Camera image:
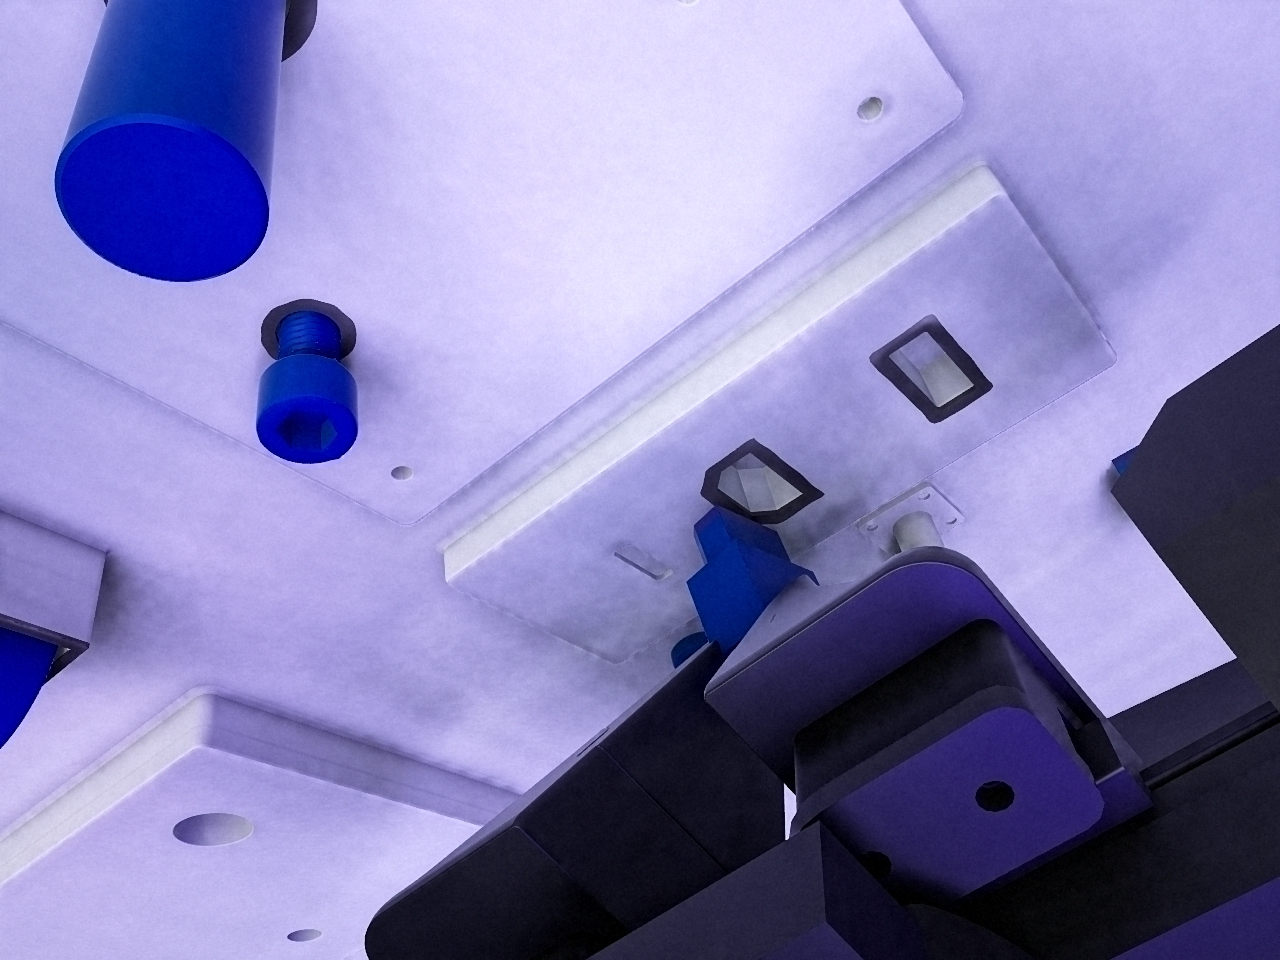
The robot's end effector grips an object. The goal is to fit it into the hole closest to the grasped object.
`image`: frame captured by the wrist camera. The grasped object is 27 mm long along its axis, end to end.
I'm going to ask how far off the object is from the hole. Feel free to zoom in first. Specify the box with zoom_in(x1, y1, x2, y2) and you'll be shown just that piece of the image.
zoom_in(600, 390, 830, 620)
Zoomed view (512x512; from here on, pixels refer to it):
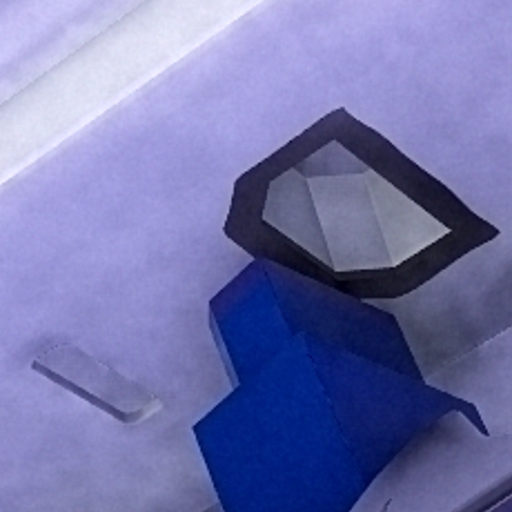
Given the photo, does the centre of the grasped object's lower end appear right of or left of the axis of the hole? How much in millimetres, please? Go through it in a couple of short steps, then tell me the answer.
Leading end at [294, 316], hole at [351, 221]
Gap along the axis ≈ 6.1 mm
Pushed straight in, it lands at [277, 259]
Its miss has a component of 81.3 px left
Scale that way ≈ 12.3 px/mm
Offset = 81.3 / 12.3 = 6.6 mm
Answer: Left, 6.6 mm
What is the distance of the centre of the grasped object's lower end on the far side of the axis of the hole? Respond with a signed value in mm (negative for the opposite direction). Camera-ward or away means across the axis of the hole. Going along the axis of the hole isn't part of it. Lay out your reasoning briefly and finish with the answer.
Leading end at [294, 316], hole at [351, 221]
Gap along the axis ≈ 6.1 mm
Pushed straight in, it lands at [277, 259]
Its miss has a component of 14.2 px away from the camera
Scale that way ≈ 7.53 px/mm
Offset = 14.2 / 7.53 = 1.9 mm
Answer: 1.9
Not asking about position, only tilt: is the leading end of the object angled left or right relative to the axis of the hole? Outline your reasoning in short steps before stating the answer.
Leading end at [294, 316]
10 mm back along its center line: [335, 411]
If it were straight, that would be at [324, 416]
The difference has a component of 11.6 px right
At about 12.91 px/mm, that's 11.6 / 12.91 = 0.9 mm
Its back end leans asin(0.9 / 10) = 5° that way, so its leading end points left
Answer: Left
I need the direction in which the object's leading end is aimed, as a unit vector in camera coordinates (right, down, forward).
[-0.26, -0.71, 0.66]
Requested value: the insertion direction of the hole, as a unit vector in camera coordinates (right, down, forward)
[-0.18, -0.74, 0.65]
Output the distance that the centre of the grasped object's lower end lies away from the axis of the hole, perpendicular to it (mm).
6.9 mm
